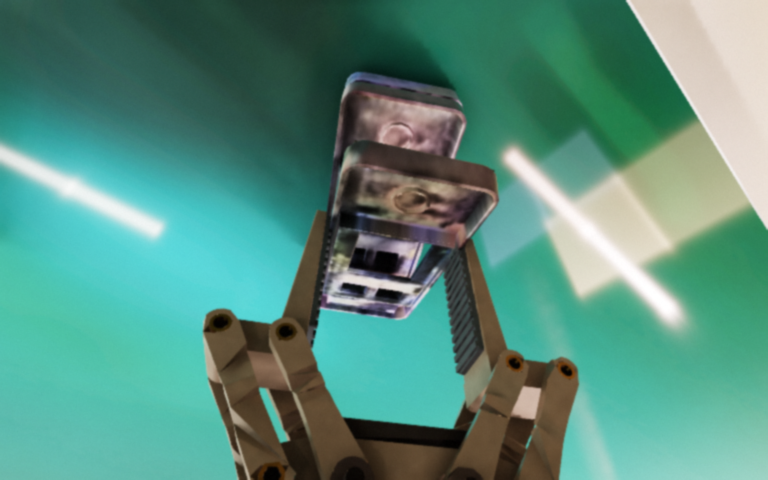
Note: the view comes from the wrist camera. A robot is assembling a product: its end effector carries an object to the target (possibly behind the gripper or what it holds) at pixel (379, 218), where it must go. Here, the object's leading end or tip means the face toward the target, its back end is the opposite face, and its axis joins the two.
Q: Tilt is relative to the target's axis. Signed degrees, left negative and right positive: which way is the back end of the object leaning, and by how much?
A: -4°
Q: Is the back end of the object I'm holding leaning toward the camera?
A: No.
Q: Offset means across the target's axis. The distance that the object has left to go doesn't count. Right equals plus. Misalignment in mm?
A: 2.9 mm
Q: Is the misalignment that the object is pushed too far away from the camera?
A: No
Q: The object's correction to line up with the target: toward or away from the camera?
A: Away
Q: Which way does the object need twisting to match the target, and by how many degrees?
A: Counterclockwise, 2°
